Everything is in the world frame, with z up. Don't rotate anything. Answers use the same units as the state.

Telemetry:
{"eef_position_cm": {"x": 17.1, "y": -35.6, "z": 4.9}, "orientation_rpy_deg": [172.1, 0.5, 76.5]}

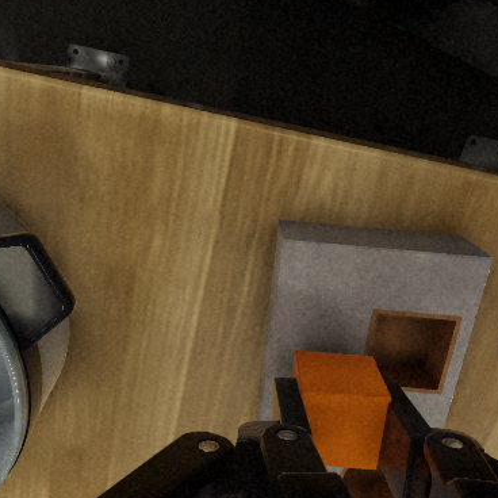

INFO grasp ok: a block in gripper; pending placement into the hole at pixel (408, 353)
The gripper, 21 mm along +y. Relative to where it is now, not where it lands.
{"x": 0.0, "y": 2.1, "z": 0.0}
